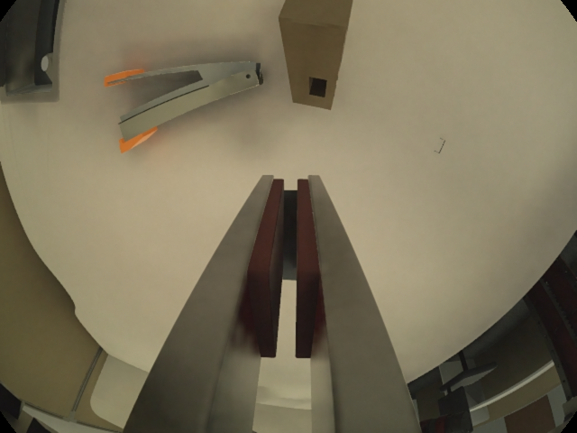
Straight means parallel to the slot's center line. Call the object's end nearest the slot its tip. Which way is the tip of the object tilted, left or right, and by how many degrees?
Left, 13.1 degrees
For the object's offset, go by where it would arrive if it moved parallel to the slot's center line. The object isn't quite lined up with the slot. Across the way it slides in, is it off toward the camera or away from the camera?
away
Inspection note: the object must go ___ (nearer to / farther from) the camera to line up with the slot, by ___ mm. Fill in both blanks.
Nearer to, 4.7 mm
